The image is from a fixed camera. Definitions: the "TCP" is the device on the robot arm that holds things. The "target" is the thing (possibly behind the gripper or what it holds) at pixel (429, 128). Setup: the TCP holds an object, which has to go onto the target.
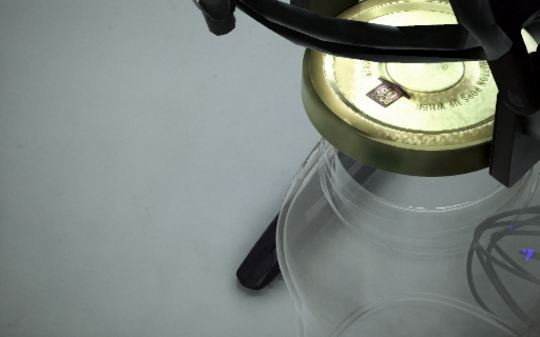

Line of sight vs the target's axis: 38 degrees
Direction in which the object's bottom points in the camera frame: [-0.01, 0.72, 0.69]
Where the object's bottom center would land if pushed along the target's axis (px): (423,115)
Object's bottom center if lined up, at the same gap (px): (429,105)
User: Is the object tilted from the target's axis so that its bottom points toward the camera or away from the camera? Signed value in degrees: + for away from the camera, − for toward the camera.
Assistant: -9
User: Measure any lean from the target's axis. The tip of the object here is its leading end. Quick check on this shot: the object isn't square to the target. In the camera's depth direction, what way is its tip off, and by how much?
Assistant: Toward the camera, 9°
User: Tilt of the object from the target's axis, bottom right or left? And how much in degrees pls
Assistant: Left, 3 degrees
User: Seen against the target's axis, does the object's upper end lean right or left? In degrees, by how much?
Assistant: Right, 3 degrees
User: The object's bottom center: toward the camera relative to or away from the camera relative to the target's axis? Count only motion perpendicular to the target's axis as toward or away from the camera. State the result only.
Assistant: Away
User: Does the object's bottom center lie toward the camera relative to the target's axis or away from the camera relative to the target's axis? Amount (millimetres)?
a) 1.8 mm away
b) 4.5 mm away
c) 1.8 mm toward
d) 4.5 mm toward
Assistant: b
